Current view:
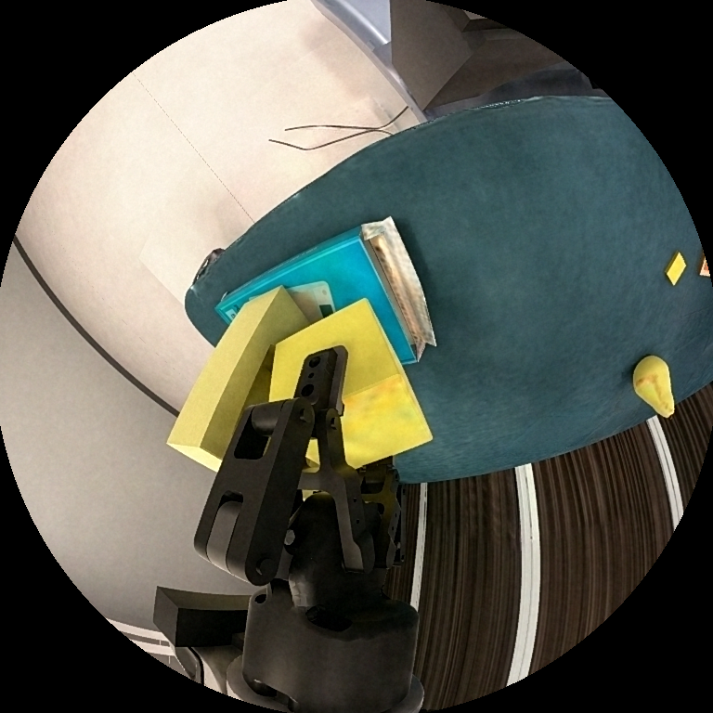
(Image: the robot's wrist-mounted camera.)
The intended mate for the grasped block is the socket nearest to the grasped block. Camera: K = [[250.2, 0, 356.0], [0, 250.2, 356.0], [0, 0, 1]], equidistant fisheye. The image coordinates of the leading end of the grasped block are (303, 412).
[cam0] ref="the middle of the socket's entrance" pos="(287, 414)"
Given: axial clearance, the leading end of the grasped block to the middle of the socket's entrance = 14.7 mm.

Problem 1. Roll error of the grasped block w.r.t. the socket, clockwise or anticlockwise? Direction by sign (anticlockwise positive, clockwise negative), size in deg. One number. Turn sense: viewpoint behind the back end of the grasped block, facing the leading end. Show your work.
Across its leading end, its midline runs from (302, 375) to (306, 458)
Matched to the socket, that would run from (302, 375) to (306, 458)
So it's rolled about 0°
Final answer: 0

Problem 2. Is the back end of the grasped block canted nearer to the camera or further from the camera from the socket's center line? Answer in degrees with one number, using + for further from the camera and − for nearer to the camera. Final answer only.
10

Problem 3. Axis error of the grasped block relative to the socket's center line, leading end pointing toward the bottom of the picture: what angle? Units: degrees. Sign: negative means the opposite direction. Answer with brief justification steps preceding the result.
Leading end at (303, 412)
50 mm back along its center line: (371, 381)
If it were straight, that would be at (372, 402)
The difference has a component of 21.8 px toward the top of the picture
At about 1.67 px/mm, that's 21.8 / 1.67 = 13.1 mm
Its back end leans asin(13.1 / 50) = 15° that way, so its leading end points toward the bottom of the picture
Final answer: 15

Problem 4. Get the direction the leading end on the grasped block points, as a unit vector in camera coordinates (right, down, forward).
[-0.89, 0.43, 0.16]

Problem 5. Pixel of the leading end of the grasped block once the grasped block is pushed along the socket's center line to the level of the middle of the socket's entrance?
(287, 413)
